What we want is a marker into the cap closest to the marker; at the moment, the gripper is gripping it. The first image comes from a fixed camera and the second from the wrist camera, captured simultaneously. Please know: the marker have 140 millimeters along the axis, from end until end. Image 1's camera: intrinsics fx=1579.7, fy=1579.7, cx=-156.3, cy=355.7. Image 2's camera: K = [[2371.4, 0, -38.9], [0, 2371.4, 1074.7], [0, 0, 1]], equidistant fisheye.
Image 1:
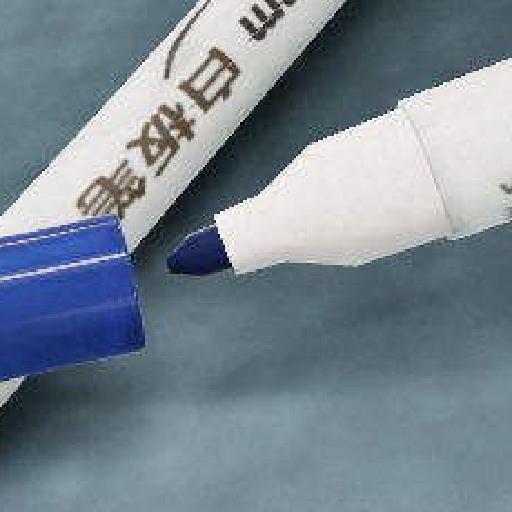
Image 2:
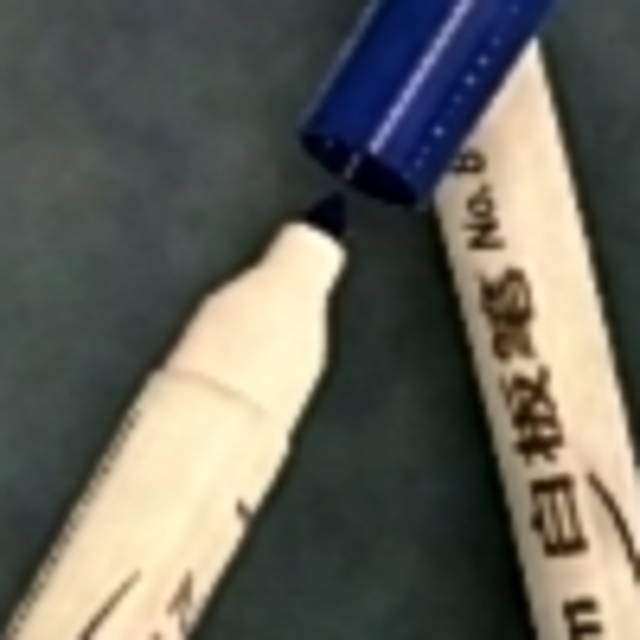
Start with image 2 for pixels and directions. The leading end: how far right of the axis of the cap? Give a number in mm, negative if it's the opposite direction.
0
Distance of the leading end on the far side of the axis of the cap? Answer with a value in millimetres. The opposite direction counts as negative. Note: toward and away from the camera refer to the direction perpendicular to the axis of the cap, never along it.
-2
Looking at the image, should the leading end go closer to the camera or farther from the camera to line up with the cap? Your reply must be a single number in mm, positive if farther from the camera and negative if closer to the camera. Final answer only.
2
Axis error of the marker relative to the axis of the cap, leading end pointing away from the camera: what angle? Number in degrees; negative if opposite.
12
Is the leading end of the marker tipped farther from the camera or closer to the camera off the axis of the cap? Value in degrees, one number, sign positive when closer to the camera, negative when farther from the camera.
-12
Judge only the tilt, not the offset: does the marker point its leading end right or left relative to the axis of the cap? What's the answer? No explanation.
left
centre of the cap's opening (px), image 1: (130, 281)
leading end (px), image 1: (168, 266)
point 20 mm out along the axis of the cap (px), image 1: (325, 240)
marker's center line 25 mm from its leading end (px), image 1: (413, 175)
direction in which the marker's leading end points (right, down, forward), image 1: [-0.90, 0.34, 0.27]
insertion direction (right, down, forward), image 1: [-0.97, 0.21, 0.12]
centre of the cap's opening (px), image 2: (359, 170)
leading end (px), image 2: (339, 197)
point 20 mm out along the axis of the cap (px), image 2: (257, 336)
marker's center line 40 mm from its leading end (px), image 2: (152, 533)
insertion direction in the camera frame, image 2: [0.51, -0.85, -0.15]
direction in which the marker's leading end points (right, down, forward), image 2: [0.48, -0.88, 0.06]
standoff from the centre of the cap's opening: 4 mm
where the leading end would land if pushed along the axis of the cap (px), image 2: (359, 164)
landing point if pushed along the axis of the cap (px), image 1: (130, 274)
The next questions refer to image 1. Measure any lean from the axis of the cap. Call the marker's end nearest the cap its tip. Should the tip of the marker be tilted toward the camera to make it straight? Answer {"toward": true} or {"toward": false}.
{"toward": true}
